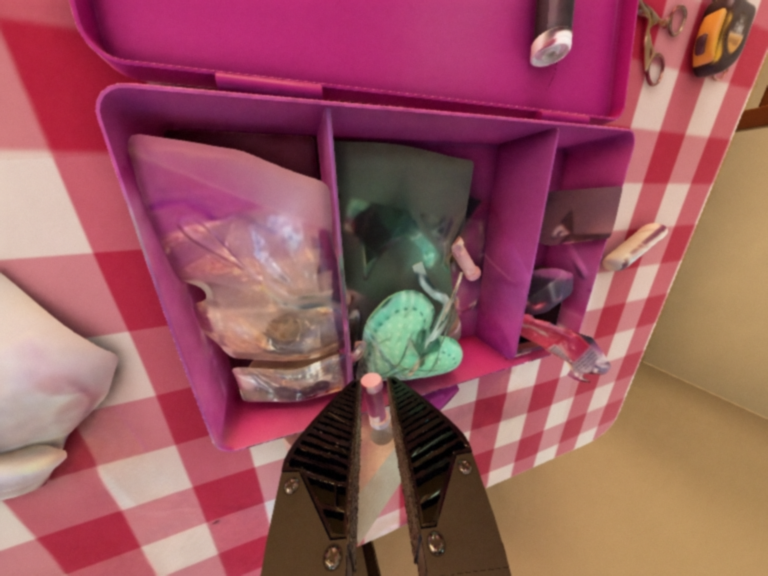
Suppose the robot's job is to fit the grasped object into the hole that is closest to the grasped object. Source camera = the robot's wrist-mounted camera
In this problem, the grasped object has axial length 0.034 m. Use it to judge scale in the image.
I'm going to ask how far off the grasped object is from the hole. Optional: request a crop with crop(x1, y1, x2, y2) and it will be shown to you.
crop(300, 360, 420, 480)
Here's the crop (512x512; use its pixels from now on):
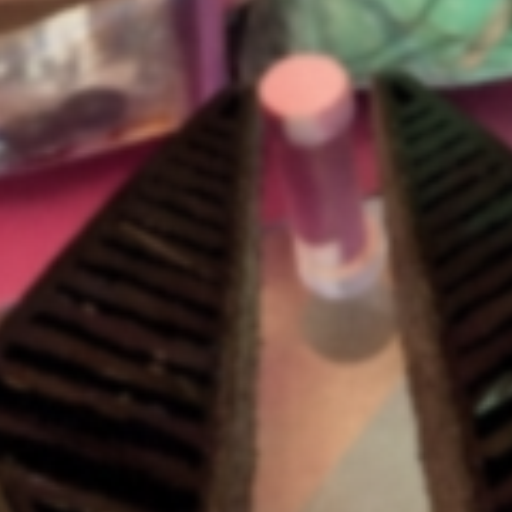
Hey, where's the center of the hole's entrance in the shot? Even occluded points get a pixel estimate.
[350, 316]
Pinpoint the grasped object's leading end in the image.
[341, 264]
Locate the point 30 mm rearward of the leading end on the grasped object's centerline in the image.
[318, 100]
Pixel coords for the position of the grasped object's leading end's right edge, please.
[384, 255]
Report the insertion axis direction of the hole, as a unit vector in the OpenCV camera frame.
[0.11, 0.92, 0.37]
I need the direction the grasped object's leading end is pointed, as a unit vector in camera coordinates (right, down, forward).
[0.10, 0.93, 0.36]
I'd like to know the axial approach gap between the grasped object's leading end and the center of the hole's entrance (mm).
16.4 mm
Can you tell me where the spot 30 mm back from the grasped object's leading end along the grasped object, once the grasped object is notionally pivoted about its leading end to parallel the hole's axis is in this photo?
[316, 102]
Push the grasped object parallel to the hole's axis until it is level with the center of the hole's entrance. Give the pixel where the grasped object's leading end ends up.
[354, 342]
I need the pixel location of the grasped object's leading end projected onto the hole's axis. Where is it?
[338, 239]
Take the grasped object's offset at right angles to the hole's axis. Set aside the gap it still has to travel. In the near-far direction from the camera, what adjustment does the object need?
Move it farther from the camera.
